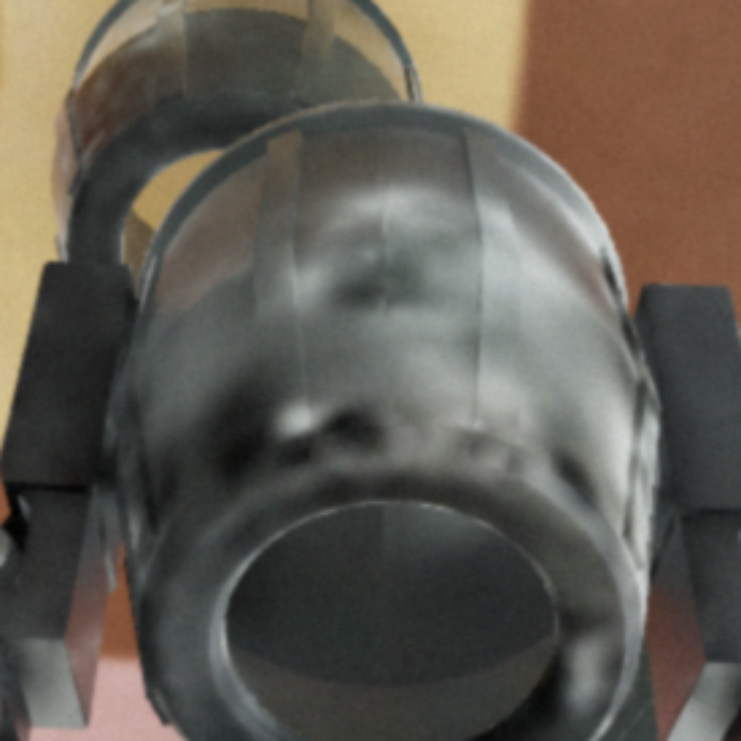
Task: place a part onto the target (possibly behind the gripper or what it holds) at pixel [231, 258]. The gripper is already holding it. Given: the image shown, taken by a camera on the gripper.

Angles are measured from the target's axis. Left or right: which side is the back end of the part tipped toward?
Left
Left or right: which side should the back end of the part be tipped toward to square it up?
Right
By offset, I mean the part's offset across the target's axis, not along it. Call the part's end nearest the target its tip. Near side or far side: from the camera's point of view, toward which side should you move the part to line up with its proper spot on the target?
Near side
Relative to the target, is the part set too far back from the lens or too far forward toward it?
Too far back from the lens, 1 mm.
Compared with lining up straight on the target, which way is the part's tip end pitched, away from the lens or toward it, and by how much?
Toward the lens, 3.0°
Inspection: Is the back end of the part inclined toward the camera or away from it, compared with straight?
The back end is inclined 3.0° away from the camera.
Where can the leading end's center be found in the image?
[380, 326]
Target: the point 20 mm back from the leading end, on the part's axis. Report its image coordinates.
[384, 441]
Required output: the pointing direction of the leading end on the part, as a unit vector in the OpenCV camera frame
[0.01, -0.38, 0.92]
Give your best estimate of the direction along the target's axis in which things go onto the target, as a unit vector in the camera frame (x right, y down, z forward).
[-0.02, -0.34, 0.94]
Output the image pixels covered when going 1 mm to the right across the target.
9.7
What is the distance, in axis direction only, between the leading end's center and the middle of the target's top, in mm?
13
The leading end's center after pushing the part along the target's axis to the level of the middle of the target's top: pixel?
[374, 270]
